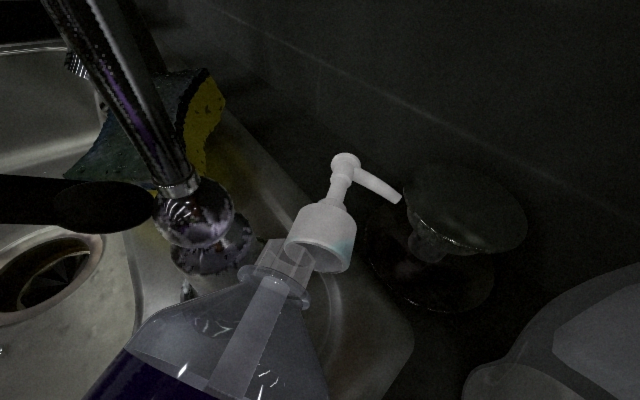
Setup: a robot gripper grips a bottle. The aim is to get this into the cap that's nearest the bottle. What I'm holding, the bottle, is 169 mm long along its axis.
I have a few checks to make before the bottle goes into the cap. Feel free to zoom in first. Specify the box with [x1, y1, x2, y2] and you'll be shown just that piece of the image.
[170, 170, 400, 400]
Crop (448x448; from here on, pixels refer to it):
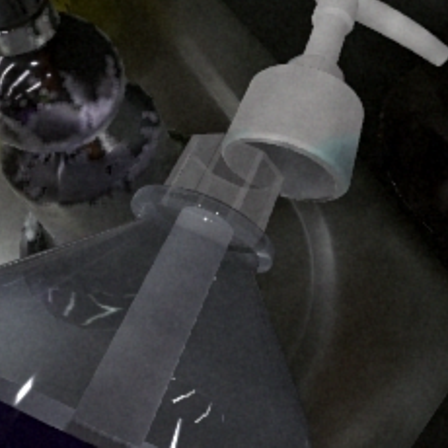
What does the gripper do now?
Swing the bottle's rear end 3° right and 5° away from the camera, pivoting on its leading end. Shift the bottle 8.3 mm right. Then guide it straight in.
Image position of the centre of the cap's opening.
(282, 171)
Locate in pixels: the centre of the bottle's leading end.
(234, 164)
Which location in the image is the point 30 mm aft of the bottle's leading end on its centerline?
(142, 357)
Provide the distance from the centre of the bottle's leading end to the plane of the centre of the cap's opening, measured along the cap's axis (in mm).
2.1 mm
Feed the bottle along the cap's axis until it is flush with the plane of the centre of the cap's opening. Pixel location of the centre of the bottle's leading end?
(239, 154)
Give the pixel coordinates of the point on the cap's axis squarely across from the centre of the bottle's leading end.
(278, 181)
